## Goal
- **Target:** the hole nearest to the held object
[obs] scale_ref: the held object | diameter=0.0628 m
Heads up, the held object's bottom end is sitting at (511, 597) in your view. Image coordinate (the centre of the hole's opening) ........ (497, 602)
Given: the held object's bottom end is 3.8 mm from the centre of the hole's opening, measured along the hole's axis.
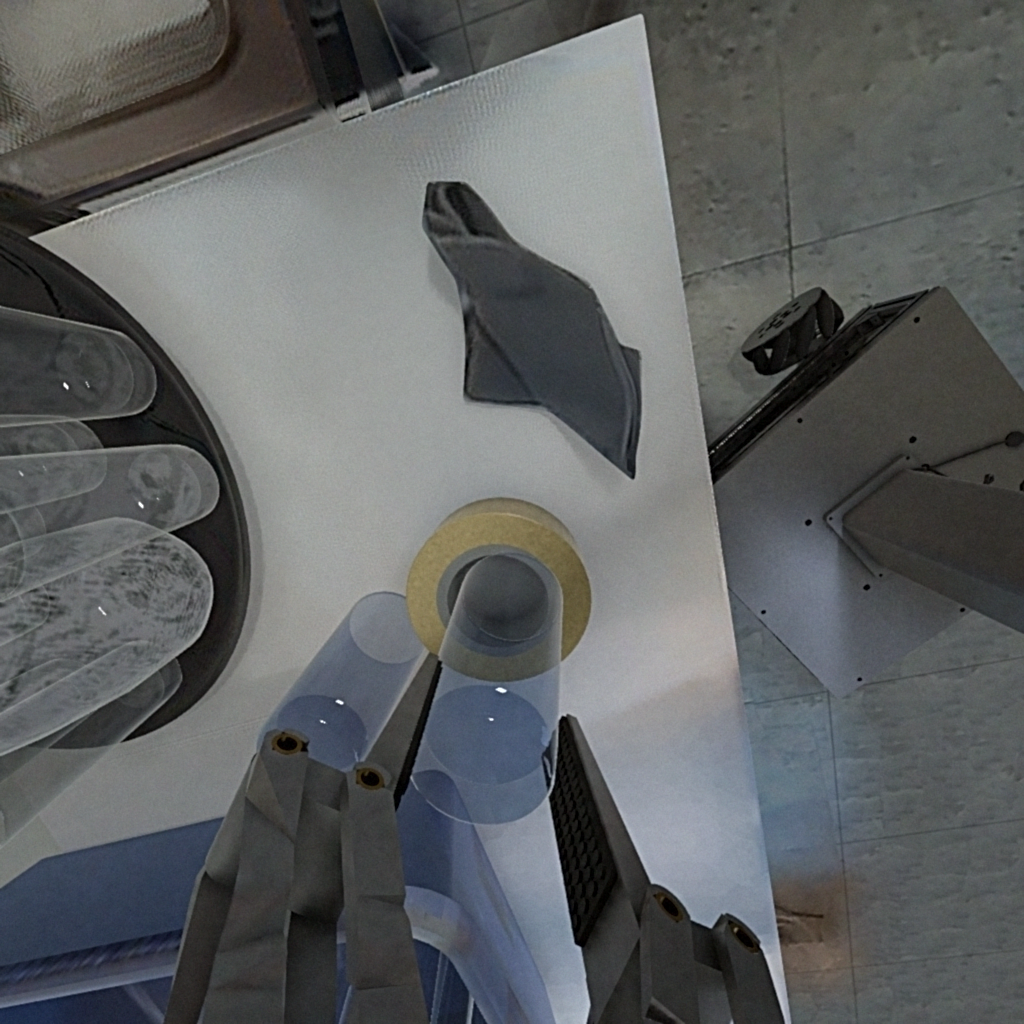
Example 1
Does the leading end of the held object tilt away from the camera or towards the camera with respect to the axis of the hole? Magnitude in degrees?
4° towards
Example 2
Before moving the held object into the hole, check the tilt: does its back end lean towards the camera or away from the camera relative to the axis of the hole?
Away
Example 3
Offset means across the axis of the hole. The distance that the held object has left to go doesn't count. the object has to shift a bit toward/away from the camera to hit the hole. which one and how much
away, 7 mm
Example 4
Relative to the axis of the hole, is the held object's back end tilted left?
Yes
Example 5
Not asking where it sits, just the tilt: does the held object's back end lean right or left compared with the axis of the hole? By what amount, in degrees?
2° left
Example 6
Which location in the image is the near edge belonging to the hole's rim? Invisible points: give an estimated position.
(504, 555)
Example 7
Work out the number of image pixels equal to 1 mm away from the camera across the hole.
1.4
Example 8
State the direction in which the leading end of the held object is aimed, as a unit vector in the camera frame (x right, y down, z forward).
[0.09, -0.32, 0.94]
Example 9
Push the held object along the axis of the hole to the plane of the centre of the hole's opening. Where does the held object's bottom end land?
(511, 595)
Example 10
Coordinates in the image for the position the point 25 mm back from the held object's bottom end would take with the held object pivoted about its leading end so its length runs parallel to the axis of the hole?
(509, 618)
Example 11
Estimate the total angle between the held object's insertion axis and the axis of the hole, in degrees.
4
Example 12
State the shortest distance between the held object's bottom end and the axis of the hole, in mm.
11
